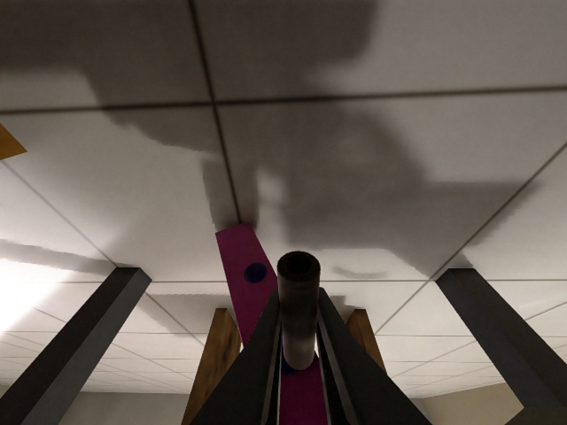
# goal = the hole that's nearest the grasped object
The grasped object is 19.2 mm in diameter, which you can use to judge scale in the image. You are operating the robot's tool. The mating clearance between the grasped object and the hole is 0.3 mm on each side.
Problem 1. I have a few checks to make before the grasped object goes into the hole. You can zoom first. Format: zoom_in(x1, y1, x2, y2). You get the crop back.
zoom_in(190, 250, 350, 410)
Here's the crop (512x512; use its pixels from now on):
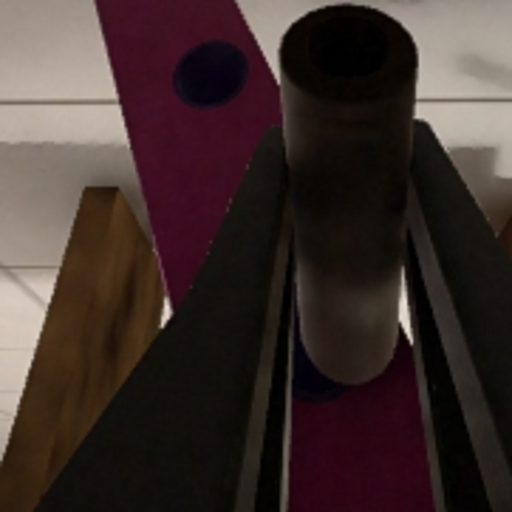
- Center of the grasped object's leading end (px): (348, 325)
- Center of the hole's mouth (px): (315, 329)
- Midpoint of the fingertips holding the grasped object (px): (345, 144)
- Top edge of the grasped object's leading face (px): (345, 272)
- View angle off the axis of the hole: 12 degrees

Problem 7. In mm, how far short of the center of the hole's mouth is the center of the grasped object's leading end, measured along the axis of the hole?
Can't tell exactly when looking along the axis: probably 0 to 15 mm. A look from the side would settle it.
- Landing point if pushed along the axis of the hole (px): (348, 335)

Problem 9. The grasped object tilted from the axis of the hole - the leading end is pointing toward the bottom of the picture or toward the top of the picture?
Down

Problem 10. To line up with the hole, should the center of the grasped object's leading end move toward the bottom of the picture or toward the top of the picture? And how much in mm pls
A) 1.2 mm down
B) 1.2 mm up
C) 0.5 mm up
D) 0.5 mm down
B

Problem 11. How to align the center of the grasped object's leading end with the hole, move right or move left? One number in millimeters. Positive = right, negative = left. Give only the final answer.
-6.9

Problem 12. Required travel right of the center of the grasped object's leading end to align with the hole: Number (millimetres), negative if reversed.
-6.9
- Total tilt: 12 degrees
